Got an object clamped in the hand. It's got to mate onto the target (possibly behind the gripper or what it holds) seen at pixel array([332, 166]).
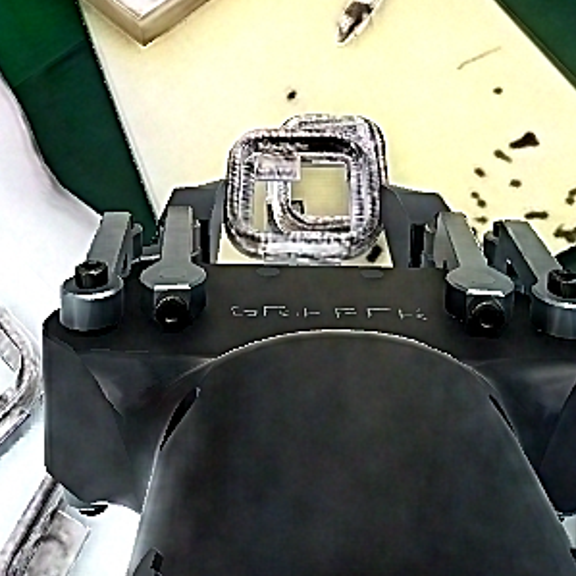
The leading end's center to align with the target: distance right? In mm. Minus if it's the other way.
9

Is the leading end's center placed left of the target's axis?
Yes

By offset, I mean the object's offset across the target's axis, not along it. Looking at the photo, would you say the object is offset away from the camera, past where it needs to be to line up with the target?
No
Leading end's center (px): (301, 199)
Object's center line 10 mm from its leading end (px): (302, 184)
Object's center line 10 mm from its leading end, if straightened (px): (302, 184)
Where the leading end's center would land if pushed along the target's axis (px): (299, 223)
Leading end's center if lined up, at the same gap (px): (335, 140)
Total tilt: 1 deg
